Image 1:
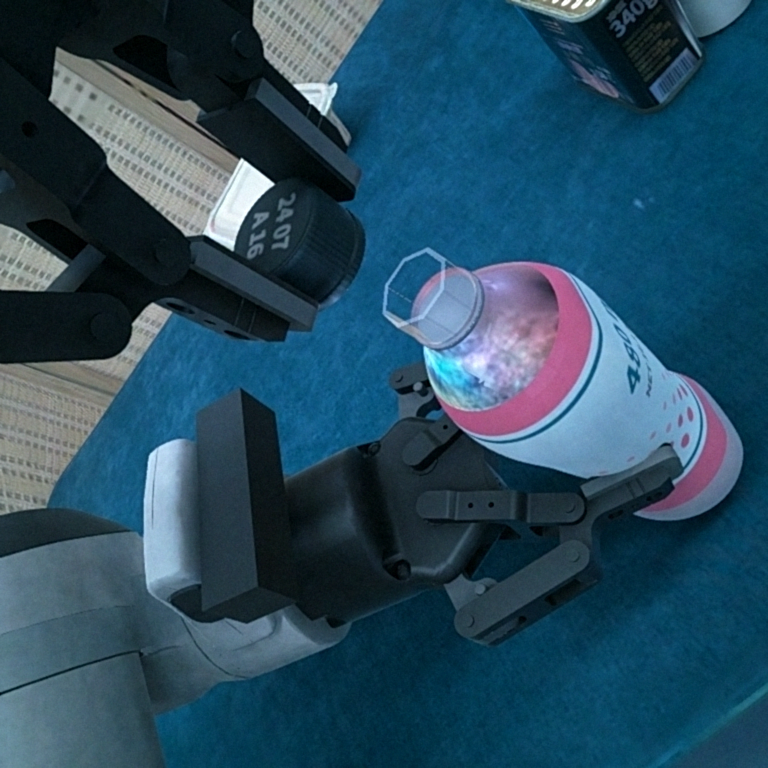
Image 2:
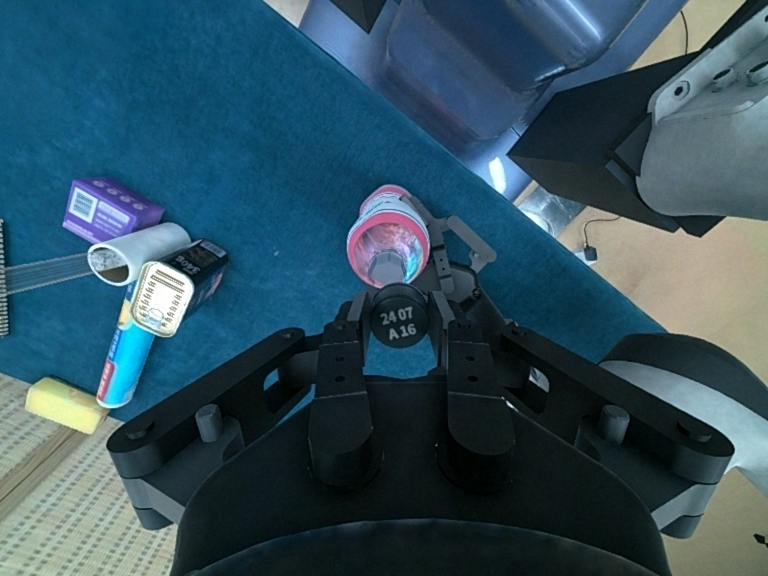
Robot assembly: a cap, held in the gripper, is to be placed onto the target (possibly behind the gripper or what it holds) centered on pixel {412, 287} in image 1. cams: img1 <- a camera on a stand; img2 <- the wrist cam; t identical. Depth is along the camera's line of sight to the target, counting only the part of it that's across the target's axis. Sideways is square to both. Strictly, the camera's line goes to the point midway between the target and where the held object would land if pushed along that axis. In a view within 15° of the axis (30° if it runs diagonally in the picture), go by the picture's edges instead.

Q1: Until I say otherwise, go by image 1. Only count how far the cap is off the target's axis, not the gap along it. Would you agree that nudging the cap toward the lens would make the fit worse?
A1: No

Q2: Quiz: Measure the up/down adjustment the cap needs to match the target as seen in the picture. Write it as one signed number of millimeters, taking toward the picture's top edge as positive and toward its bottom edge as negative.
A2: +7.7 mm

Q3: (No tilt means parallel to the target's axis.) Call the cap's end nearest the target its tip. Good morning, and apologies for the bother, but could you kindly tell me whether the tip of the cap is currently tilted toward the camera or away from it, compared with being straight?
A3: Away

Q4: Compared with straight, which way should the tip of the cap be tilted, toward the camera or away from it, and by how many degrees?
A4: Toward the camera, 6°

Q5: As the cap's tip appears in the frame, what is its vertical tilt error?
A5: Tip tilted down

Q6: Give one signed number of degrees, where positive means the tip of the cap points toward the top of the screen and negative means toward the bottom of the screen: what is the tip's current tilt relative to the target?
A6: -3

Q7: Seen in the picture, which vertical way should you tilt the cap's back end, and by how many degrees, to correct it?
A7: Down, 3°
